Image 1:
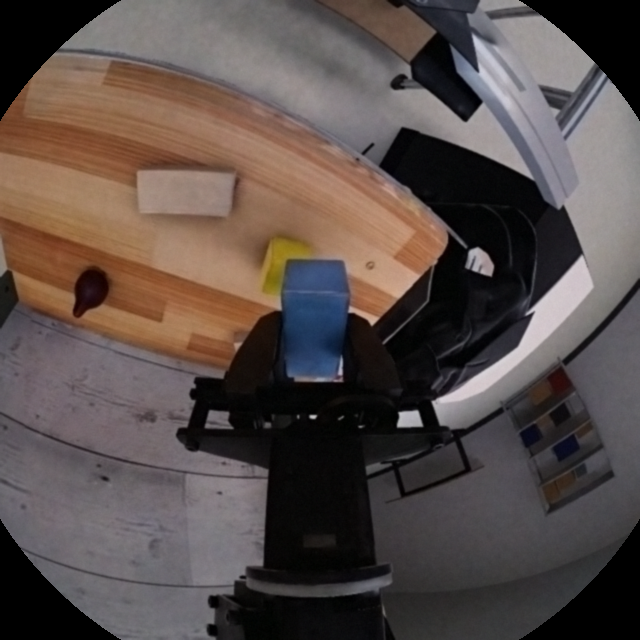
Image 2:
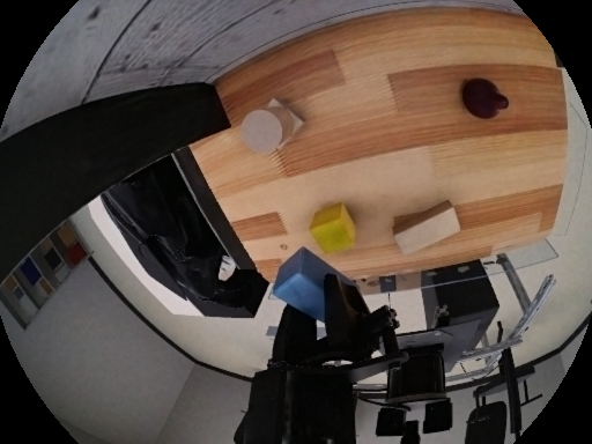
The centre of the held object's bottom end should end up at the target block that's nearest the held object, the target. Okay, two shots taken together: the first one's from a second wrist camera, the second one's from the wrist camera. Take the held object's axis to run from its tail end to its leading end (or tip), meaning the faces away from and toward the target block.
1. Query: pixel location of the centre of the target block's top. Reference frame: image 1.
(287, 280)
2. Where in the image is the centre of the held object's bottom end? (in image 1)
(313, 305)
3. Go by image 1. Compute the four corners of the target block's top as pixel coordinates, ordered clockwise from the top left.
(272, 256), (316, 266), (300, 301), (260, 293)
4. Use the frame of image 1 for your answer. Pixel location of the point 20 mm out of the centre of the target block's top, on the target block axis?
(290, 300)
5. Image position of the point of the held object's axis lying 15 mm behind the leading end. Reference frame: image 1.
(313, 323)
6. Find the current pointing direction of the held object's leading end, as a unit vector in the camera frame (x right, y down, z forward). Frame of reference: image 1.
[-0.03, -0.68, 0.73]
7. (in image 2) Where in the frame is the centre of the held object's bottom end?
(320, 277)
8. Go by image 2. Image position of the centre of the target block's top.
(331, 238)
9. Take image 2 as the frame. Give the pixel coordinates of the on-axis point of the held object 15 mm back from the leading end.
(320, 291)
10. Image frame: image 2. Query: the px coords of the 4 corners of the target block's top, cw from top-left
(308, 229), (339, 218), (354, 246), (324, 255)
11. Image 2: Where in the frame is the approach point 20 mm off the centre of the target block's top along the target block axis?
(328, 254)
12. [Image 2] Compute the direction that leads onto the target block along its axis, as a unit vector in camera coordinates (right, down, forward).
[0.25, -0.55, 0.79]
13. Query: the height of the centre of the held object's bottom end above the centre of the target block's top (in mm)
32.7
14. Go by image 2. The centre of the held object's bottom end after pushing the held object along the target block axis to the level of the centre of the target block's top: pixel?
(327, 249)
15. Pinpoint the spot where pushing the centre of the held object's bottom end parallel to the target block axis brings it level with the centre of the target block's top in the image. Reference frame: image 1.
(306, 271)
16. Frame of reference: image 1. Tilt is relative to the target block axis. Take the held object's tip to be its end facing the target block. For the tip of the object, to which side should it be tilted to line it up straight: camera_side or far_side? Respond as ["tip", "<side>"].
["tip", "camera_side"]
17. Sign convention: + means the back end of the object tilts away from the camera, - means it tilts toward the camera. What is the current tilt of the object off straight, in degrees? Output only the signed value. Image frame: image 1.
-4
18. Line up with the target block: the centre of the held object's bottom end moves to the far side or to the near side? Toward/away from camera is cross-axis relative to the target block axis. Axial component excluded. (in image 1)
Far side
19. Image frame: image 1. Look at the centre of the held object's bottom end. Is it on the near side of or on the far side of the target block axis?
Near side
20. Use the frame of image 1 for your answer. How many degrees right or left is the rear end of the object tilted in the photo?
8° left.
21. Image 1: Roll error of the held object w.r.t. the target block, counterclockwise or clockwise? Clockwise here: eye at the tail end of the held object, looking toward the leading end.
Counterclockwise
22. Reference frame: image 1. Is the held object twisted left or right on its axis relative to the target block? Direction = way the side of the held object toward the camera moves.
Left
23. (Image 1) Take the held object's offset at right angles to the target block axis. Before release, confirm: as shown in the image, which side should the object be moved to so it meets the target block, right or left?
Left
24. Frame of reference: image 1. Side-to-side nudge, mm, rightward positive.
-13.0 mm
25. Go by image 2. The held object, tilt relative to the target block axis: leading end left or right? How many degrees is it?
7 degrees left
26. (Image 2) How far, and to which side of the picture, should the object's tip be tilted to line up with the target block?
7° to the right
